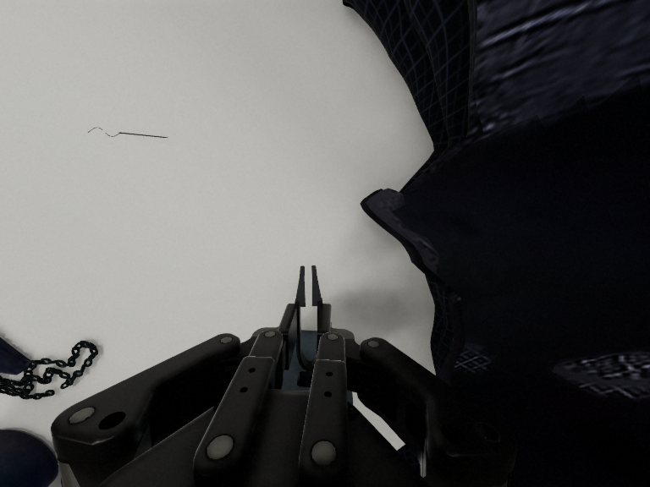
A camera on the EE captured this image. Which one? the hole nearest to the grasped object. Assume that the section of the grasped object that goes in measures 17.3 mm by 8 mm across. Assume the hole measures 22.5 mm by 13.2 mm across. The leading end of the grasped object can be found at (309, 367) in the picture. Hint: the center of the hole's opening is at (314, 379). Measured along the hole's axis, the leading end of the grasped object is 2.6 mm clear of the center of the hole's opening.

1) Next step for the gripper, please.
Swing the grasped object's back end 4° farther from the camera, pivoting on its leading end. Move the grasped object 3.4 mm right and 7.5 mm closer to the camera. Then push it straight in.
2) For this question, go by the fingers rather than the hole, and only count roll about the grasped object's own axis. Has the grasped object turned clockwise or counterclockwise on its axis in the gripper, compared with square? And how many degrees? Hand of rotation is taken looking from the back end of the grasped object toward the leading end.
1° counterclockwise
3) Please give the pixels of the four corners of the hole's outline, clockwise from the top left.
(299, 371), (331, 372), (331, 388), (296, 386)
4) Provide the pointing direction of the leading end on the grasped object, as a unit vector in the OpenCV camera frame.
[-0.01, 0.95, 0.32]
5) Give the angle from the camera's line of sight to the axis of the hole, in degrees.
46
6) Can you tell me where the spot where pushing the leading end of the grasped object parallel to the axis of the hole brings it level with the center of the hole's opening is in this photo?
(309, 370)
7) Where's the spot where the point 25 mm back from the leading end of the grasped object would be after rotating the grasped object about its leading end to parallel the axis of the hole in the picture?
(310, 336)
